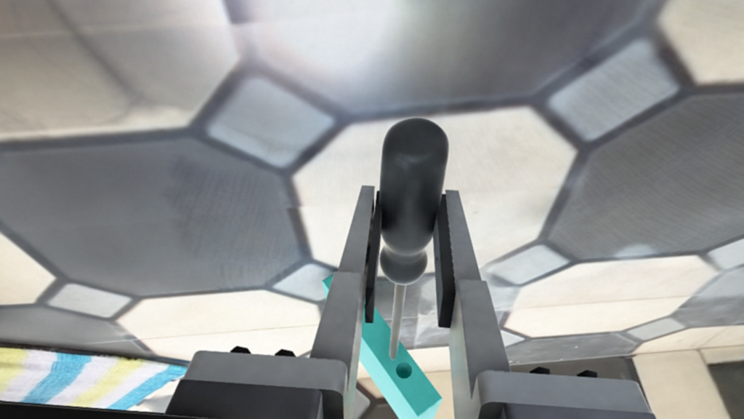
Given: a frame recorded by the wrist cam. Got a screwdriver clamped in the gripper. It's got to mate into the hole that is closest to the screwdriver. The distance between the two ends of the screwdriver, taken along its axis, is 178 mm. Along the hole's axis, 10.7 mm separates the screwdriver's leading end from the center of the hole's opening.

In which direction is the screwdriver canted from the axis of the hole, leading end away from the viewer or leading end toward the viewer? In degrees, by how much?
0 degrees

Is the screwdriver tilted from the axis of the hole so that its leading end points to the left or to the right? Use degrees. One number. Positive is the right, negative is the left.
-1

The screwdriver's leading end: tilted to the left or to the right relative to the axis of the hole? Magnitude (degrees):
Left, 1 degree

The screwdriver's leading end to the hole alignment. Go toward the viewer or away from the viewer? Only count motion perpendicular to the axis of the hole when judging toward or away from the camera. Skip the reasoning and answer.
Toward

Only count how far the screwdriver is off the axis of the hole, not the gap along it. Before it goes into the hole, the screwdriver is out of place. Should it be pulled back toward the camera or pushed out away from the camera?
Pulled back
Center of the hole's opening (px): (403, 370)
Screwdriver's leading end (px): (392, 359)
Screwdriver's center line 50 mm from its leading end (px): (396, 324)
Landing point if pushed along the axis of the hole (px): (392, 365)
